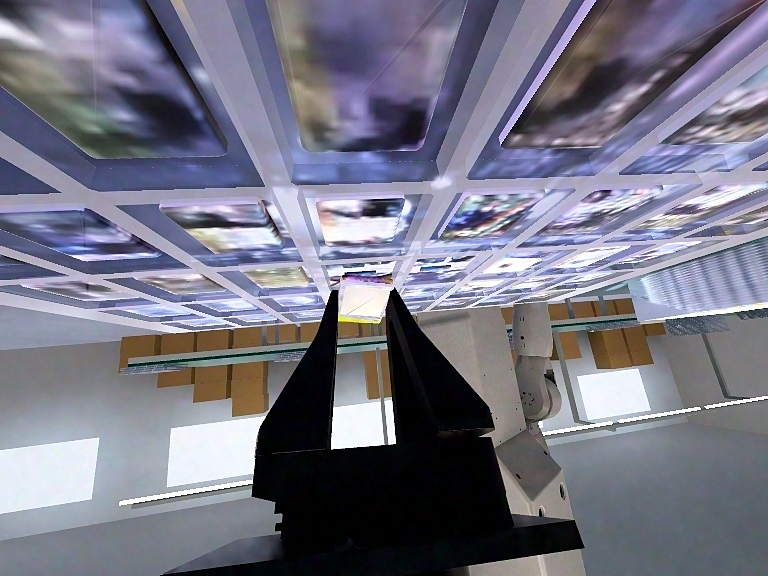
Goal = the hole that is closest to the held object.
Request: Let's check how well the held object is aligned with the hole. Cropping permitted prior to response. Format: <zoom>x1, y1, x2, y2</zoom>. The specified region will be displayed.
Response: <zoom>270, 200, 430, 360</zoom>
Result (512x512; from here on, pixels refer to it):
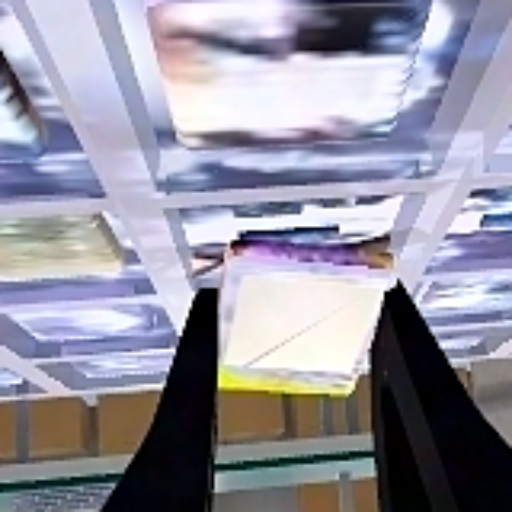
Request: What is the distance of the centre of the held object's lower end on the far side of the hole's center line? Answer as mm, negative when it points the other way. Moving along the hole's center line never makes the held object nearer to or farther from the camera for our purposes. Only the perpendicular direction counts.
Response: 6.8
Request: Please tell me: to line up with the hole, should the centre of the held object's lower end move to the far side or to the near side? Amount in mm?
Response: 6.8 mm to the near side
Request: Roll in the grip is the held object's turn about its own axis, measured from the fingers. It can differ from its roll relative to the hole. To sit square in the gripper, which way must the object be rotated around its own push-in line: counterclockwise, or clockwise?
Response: It must be rotated counterclockwise, by 7 degrees.
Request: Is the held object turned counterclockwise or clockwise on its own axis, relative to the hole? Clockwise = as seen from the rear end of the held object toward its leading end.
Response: Clockwise
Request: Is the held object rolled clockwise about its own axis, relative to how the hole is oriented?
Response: Yes
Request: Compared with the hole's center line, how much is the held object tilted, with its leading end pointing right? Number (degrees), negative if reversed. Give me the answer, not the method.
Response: 0
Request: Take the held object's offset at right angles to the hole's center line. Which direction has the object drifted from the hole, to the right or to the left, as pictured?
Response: It has drifted to the left.
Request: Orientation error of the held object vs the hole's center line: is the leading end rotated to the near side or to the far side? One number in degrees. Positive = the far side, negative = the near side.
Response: 28
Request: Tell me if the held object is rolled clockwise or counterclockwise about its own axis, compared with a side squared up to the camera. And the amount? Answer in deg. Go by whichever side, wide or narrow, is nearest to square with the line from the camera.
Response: 14 degrees clockwise
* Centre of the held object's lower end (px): (294,310)
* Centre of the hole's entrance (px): (294,248)
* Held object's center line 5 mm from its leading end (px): (296,334)
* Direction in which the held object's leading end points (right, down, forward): [-0.11, -0.74, 0.67]
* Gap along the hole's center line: 8.6 mm
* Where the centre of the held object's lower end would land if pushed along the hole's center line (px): (290,260)
